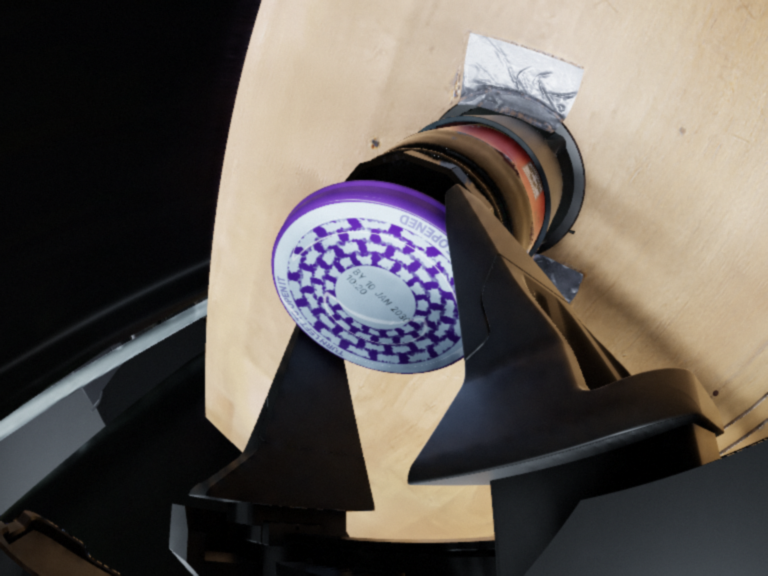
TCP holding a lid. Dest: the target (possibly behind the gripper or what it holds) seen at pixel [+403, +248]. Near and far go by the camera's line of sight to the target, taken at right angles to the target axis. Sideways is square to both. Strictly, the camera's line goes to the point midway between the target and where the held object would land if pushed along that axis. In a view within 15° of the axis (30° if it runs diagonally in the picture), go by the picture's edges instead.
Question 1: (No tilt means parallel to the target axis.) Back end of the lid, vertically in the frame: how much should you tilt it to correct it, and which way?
18°, up
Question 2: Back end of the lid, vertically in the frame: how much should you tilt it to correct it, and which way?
18°, up
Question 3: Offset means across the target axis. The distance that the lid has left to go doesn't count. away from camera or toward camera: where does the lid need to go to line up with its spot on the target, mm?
toward camera, 4.6 mm
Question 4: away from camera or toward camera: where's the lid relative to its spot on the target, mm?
away from camera, 4.6 mm
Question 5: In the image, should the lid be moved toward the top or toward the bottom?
Top
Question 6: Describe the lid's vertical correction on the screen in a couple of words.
Move it up
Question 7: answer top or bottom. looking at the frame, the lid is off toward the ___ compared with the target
bottom
